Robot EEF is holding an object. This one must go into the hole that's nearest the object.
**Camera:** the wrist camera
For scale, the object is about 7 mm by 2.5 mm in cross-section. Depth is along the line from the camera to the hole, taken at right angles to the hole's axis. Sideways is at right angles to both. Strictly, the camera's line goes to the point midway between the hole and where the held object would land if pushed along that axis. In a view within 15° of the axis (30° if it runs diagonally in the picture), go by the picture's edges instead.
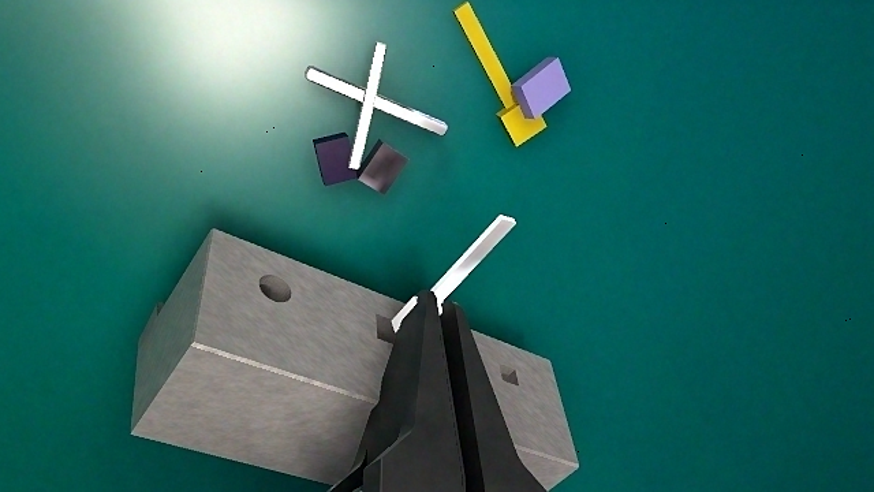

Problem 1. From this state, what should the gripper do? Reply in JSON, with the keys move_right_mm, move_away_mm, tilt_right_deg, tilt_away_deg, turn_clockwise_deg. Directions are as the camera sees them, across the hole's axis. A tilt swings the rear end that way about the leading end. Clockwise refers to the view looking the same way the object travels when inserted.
{"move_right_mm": -0.3, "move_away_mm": -0.3, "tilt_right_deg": -1, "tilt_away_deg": 0, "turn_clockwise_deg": 14}
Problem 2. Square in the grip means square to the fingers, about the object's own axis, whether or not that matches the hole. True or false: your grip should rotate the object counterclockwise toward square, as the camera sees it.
False
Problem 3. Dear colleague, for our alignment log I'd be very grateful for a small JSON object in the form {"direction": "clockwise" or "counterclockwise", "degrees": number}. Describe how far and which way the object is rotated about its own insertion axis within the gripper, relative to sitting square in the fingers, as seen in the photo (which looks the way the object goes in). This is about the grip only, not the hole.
{"direction": "counterclockwise", "degrees": 13}
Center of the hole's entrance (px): (401, 335)
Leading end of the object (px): (409, 329)
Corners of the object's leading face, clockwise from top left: (391, 320), (423, 326), (427, 337), (395, 332)
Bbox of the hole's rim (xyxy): [375, 313, 427, 356]
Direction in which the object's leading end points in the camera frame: [-0.57, 0.64, 0.51]
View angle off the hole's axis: 53°
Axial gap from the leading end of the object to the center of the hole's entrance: 0.0018 m
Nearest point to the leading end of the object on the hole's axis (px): (407, 328)
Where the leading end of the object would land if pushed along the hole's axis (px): (403, 335)
